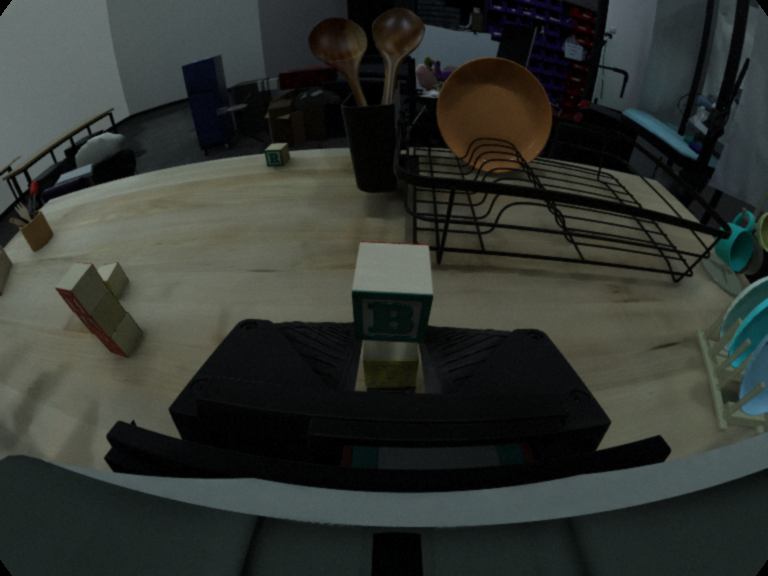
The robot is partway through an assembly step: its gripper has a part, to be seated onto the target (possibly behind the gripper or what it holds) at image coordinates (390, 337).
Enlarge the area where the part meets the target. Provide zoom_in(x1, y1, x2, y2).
zoom_in(280, 210, 480, 410)
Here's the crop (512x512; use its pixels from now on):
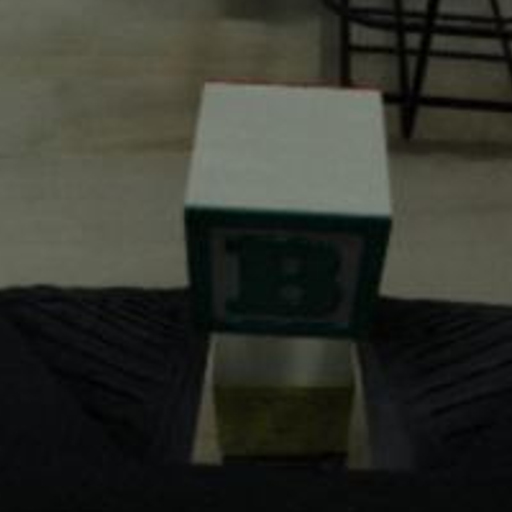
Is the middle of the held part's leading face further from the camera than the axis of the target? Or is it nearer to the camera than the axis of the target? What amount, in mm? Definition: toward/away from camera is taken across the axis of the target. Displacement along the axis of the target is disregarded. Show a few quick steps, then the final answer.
Bottom at (283, 267), target at (283, 326)
Gap along the axis ≈ 31.0 mm
Pushed straight on, it lands at (281, 364)
Its miss has a component of 37.5 px nearer to the camera
Scale that way ≈ 3.95 px/mm
Offset = 37.5 / 3.95 = 9.5 mm
Answer: nearer, 9.5 mm
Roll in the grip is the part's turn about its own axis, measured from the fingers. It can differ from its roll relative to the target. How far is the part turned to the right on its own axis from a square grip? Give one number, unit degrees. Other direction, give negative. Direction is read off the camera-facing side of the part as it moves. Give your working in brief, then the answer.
Across its bottom, its midline runs from (200, 263) to (365, 271)
Square in the fingers, that would run from (200, 264) to (365, 270)
So it's rolled about 1° to the left
Answer: -1
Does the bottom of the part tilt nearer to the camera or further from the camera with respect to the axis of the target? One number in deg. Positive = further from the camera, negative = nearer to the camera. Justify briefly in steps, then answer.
Bottom at (283, 267)
20 mm back along its center line: (288, 185)
If it were straight, that would be at (285, 186)
The difference has a component of 0.9 px further from the camera
At about 4.45 px/mm, that's 0.9 / 4.45 = 0.2 mm
Its upper end leans asin(0.2 / 20) = 1° that way, so its bottom points nearer to the camera
Answer: -1
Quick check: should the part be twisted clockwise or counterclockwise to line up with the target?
counterclockwise
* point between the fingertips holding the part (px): (281, 280)
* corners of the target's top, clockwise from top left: (215, 271), (347, 270), (357, 386), (211, 387)
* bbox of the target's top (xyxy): [211, 270, 357, 387]
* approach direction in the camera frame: [0.00, 0.70, 0.71]
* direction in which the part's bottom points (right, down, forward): [-0.02, 0.71, 0.71]
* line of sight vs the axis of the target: 36°
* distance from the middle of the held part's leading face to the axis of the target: 9.5 mm
